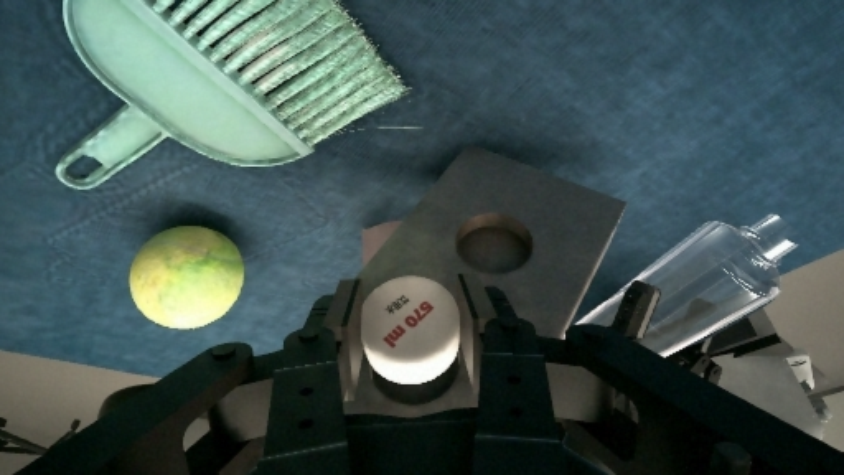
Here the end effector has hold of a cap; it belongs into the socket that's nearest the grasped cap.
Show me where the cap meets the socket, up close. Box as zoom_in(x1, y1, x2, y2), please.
zoom_in(290, 225, 540, 475)
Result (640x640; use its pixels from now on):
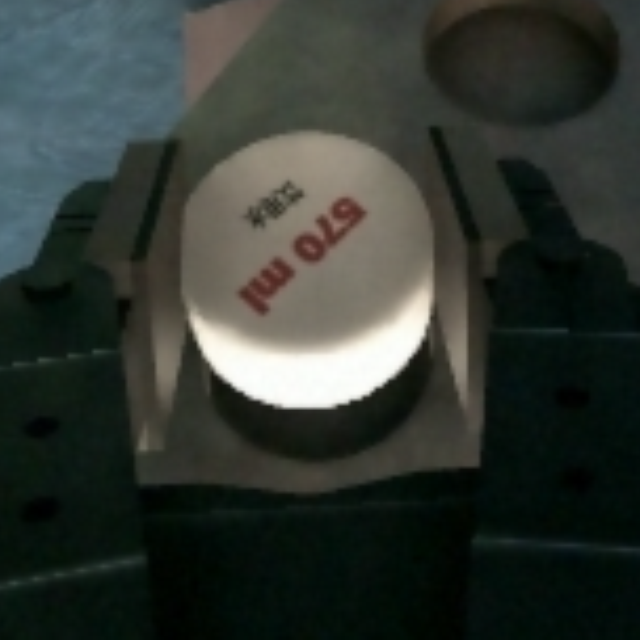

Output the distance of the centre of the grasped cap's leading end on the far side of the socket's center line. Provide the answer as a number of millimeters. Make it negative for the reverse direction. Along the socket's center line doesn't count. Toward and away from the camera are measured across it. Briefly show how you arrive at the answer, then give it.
Leading end at [311, 296], socket at [317, 346]
Gap along the axis ≈ 30.3 mm
Pushed straight in, it lands at [325, 382]
Its miss has a component of 36.7 px toward the camera
Scale that way ≈ 6.09 px/mm
Offset = 36.7 / 6.09 = 6.0 mm
So: -6.0
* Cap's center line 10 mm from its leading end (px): [305, 261]
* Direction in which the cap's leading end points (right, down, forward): [0.05, 0.61, 0.79]
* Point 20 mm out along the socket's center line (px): [308, 289]
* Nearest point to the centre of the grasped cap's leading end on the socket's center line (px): [302, 256]
